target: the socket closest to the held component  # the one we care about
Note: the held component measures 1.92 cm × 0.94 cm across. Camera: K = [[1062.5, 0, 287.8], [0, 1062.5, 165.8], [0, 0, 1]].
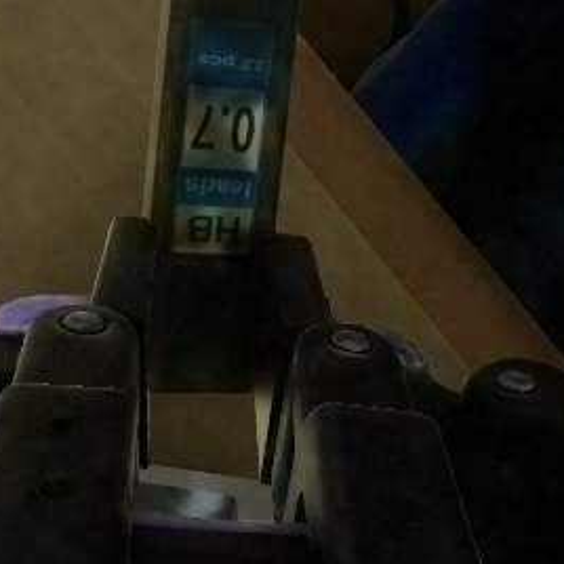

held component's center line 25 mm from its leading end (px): (207, 228)
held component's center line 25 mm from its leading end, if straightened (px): (221, 229)
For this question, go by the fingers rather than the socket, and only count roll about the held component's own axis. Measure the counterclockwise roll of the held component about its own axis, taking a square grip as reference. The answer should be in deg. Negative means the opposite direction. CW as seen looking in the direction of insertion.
12.1
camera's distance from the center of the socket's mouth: 17.7 cm
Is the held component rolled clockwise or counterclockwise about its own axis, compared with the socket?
counterclockwise
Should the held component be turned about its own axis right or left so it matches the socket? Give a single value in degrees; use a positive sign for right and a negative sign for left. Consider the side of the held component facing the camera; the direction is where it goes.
-11.4
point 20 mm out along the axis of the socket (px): (189, 382)
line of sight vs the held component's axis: 69.4 degrees
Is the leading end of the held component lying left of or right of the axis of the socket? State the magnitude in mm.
0 mm
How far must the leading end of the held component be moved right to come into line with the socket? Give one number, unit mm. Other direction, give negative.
0
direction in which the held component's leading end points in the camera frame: [-0.11, 0.98, 0.15]
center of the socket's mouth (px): (166, 503)
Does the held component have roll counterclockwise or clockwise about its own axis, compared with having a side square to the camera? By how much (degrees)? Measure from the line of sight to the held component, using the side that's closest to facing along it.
13.9 degrees counterclockwise
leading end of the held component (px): (191, 385)
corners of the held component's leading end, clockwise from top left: (125, 374), (243, 374), (258, 396), (134, 397)
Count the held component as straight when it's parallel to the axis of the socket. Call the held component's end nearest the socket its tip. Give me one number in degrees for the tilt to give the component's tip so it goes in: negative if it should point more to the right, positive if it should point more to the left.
+4.8°
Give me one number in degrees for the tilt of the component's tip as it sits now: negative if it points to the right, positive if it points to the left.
-4.8°
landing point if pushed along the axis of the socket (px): (168, 504)
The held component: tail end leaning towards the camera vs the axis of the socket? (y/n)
yes
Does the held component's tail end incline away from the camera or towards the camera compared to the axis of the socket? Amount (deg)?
1.8 degrees towards
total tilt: 5.1 degrees
